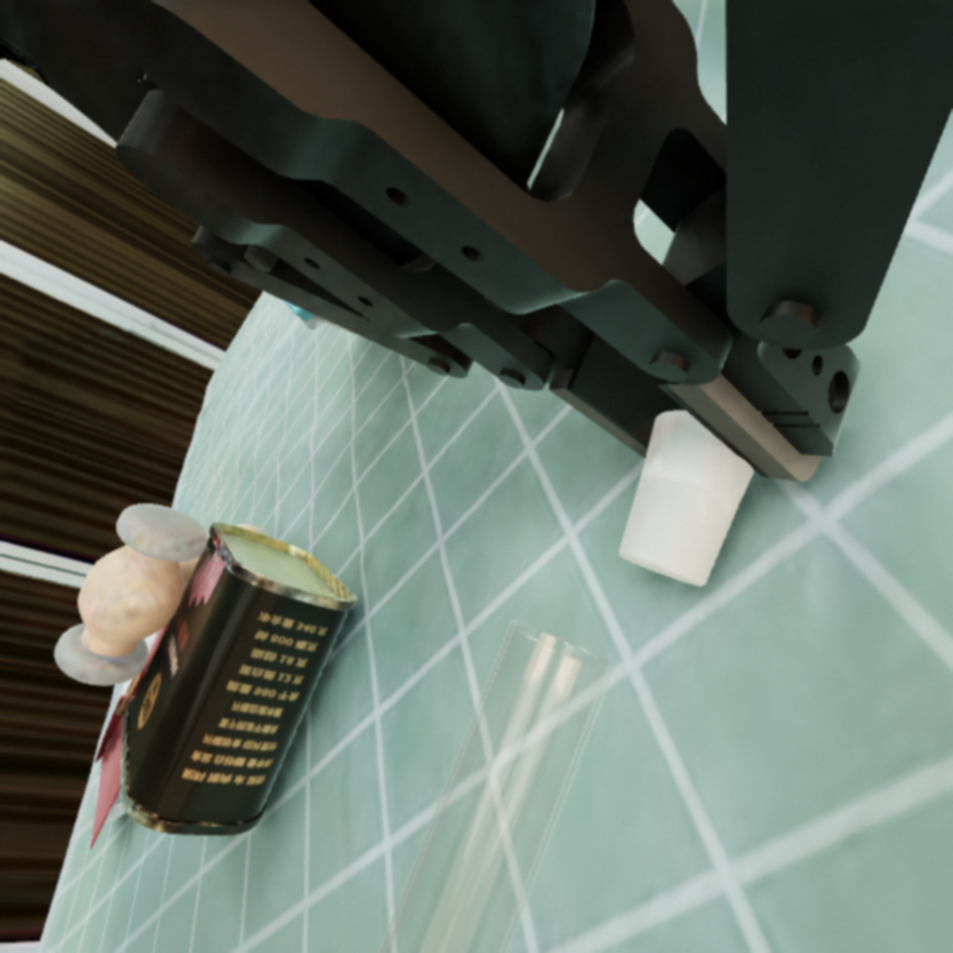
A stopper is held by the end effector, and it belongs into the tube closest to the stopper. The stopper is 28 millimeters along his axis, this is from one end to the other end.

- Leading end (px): (659, 571)
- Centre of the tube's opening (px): (562, 642)
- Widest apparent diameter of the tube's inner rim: 103 px
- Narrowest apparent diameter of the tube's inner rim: 12 px
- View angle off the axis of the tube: 84°
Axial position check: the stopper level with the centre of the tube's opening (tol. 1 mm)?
No
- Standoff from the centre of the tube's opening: 19 mm
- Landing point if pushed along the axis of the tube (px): (623, 668)
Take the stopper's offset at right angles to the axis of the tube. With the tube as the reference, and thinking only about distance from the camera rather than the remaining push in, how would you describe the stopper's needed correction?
Closer to the camera
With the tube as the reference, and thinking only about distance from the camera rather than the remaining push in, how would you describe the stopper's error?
Further from the camera than the target
